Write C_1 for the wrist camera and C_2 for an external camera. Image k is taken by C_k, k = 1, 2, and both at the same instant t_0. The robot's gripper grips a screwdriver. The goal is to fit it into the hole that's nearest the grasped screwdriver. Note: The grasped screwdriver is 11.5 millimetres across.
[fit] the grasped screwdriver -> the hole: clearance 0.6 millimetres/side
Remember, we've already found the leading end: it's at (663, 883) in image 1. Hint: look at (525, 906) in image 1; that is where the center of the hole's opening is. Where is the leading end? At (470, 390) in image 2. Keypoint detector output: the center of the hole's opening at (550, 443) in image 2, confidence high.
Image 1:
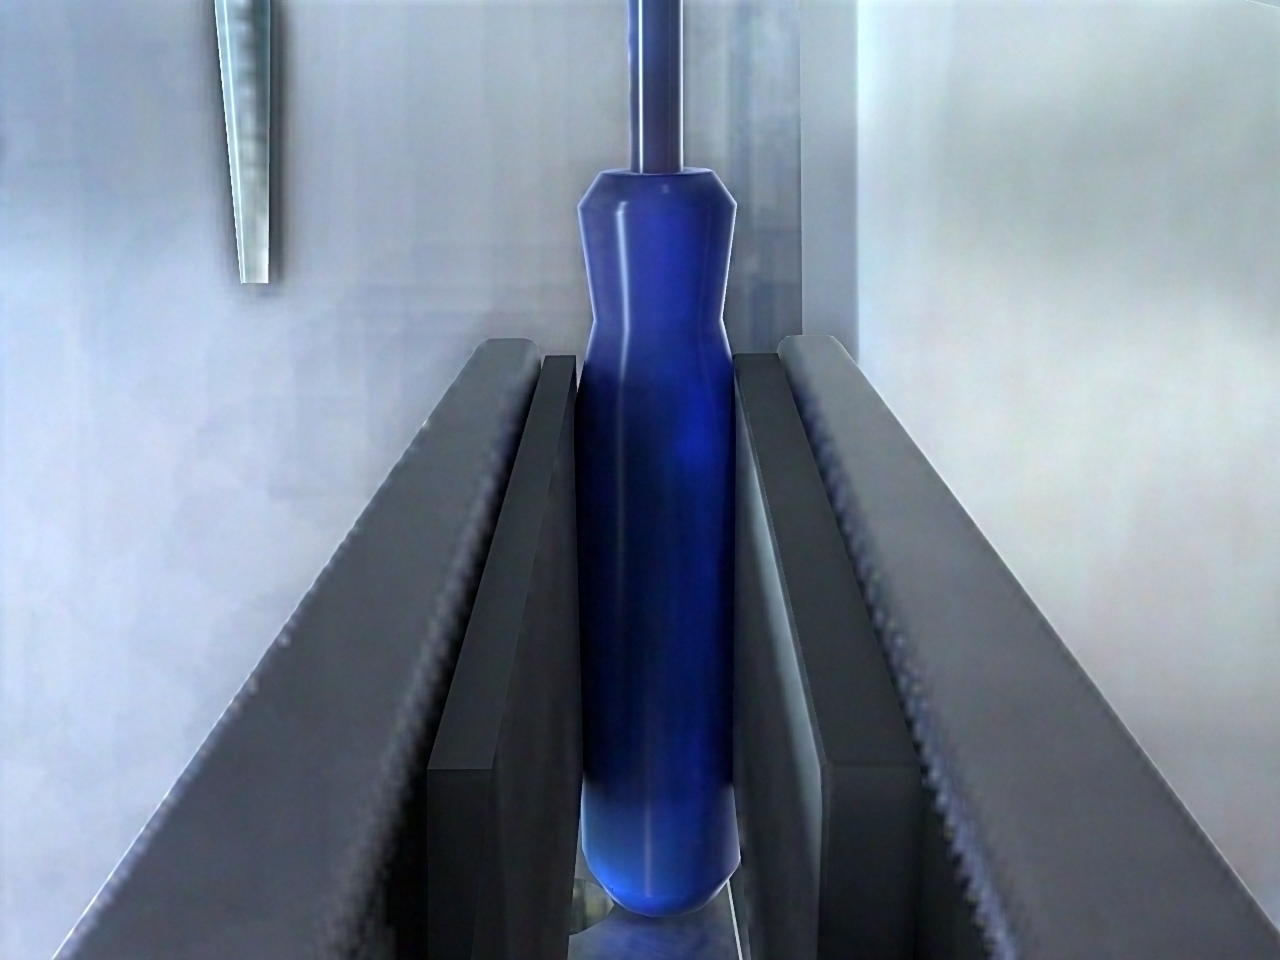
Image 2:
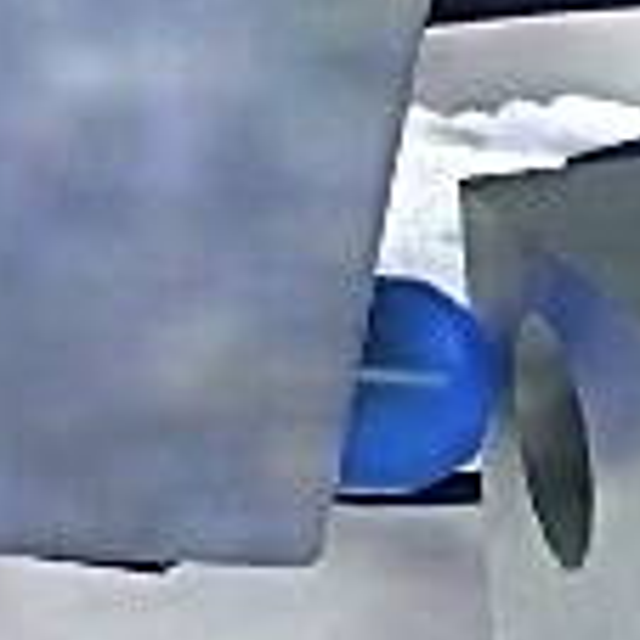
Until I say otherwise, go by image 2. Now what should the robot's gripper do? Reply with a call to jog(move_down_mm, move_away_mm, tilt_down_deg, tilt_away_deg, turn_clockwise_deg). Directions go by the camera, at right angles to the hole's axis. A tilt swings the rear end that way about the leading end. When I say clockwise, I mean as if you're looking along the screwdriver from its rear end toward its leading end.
jog(3.3, -9.3, 13, 5, 0)
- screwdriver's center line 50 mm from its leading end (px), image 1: (658, 172)
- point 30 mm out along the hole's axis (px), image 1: (515, 489)
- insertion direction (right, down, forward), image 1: [0.02, 1.00, 0.08]
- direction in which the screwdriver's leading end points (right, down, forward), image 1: [0.01, 0.95, 0.31]
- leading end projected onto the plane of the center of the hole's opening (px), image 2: (495, 387)
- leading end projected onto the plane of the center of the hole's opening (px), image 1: (663, 901)
